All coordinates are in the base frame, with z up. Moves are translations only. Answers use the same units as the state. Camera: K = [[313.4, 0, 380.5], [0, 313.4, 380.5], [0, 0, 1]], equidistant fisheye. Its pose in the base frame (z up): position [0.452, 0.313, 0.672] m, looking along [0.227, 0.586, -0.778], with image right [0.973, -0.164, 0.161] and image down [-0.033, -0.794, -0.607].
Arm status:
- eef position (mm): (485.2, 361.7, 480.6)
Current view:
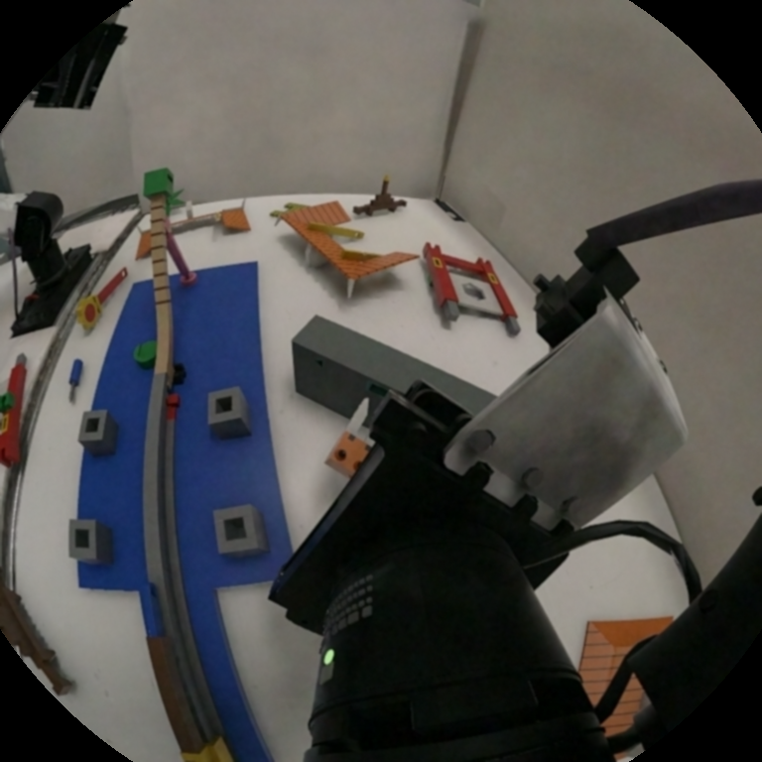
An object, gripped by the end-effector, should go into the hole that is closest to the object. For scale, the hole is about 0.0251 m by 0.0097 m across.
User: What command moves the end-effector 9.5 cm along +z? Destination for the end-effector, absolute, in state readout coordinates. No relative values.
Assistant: (485.2, 361.7, 575.6)
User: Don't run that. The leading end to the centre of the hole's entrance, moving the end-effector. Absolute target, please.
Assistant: (492.3, 371.9, 481.1)
